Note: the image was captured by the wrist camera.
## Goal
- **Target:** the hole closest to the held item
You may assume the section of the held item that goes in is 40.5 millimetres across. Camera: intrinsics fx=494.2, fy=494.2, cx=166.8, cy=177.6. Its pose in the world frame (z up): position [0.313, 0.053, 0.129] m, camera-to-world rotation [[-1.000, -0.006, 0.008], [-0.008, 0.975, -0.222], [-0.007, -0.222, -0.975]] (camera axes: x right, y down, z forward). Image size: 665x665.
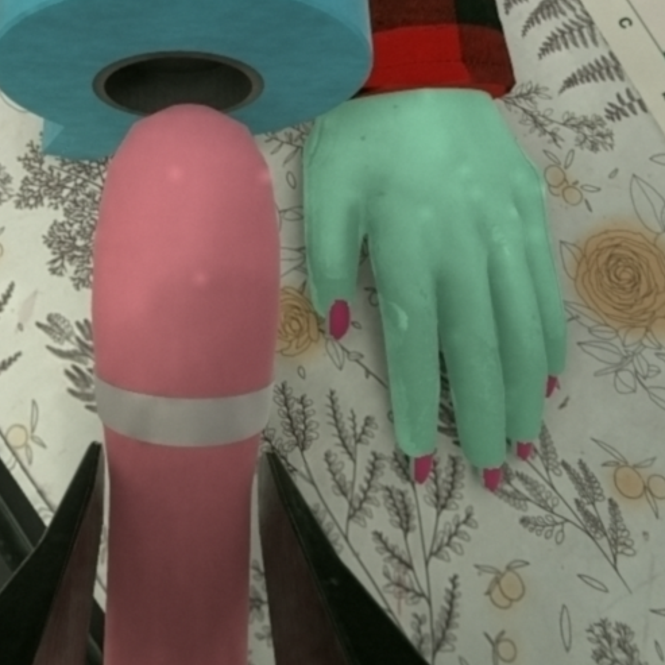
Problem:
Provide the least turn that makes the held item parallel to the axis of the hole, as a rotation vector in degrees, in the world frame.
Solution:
[7, 0, 1]

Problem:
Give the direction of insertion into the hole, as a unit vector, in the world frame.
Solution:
[0.00, -1.00, 0.00]

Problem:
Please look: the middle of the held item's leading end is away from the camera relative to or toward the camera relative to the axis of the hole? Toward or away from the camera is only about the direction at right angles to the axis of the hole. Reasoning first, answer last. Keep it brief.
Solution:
Leading end at (190, 110), hole at (177, 90)
Gap along the axis ≈ 8.3 mm
Pushed straight in, it lands at (190, 80)
Its miss has a component of 9.8 px toward the camera
Scale that way ≈ 1.47 px/mm
Offset = 9.8 / 1.47 = 6.7 mm
Answer: Toward

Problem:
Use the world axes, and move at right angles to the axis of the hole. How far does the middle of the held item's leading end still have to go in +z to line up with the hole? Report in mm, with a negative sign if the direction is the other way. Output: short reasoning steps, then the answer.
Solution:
Move right ≈ -3.4 mm, along [-1.00, 0.00, 0.03]
Move away from the camera ≈ 6.7 mm, along [-0.03, 0.00, -1.00]
z: -3.4 × 0.03 + 6.7 × -1.0 = -6.8 mm
Answer: -6.8

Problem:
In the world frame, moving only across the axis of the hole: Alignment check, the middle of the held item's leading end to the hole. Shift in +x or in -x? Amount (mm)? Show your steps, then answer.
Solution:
Move right ≈ -3.4 mm, along [-1.00, 0.00, 0.03]
Move away from the camera ≈ 6.7 mm, along [-0.03, 0.00, -1.00]
x: -3.4 × -1.0 + 6.7 × -0.03 = 3.2 mm
Answer: +x, 3.2 mm

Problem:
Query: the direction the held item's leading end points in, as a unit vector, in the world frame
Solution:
[-0.02, -0.99, 0.12]

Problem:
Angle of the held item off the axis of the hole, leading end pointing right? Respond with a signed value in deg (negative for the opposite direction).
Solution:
2

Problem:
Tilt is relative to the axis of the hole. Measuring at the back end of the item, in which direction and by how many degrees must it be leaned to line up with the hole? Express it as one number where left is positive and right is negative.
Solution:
-2°

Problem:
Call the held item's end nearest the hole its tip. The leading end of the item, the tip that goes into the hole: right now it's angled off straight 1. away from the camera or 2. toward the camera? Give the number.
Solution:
2
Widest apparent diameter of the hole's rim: 148 px
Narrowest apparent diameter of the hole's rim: 59 px
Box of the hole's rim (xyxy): [104, 56, 252, 116]
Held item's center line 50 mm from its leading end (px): (185, 302)
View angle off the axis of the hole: 67°
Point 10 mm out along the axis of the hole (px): (177, 124)
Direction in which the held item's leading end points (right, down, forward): [0.03, -0.99, 0.10]
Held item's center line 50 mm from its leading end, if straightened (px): (190, 305)
